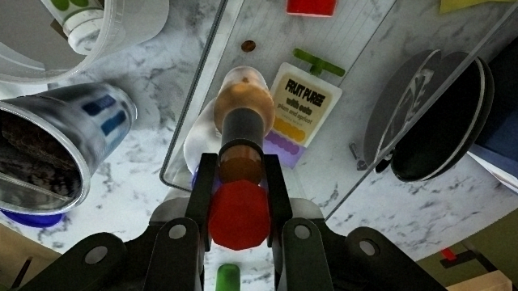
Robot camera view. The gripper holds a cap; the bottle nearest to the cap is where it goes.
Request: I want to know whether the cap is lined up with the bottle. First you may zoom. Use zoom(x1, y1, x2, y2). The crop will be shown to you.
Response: zoom(180, 130, 320, 270)
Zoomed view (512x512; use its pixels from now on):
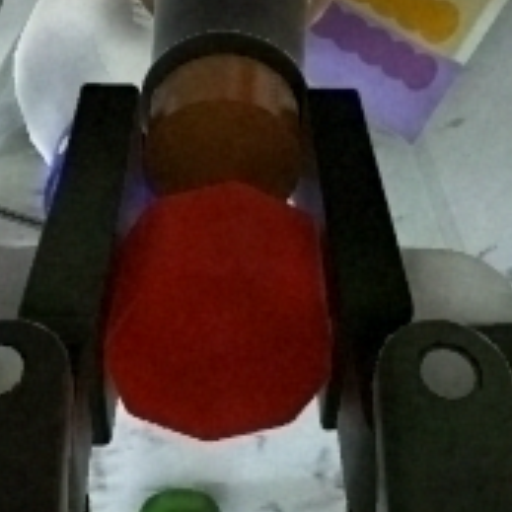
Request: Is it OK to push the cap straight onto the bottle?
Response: No. Tilt the cap's tail end 4 degrees away from the camera, pivoting on its leading end. Move the cap 4.8 mm toward the camera. Then slide it straight on.
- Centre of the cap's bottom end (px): [223, 268]
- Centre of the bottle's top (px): [222, 165]
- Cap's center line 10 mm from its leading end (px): [222, 334]
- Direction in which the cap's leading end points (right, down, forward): [-0.07, -0.43, 0.90]
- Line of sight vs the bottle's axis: 37 degrees
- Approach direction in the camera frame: [-0.06, -0.49, 0.87]
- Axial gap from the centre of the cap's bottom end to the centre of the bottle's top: 12.9 mm
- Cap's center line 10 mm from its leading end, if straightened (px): [221, 339]
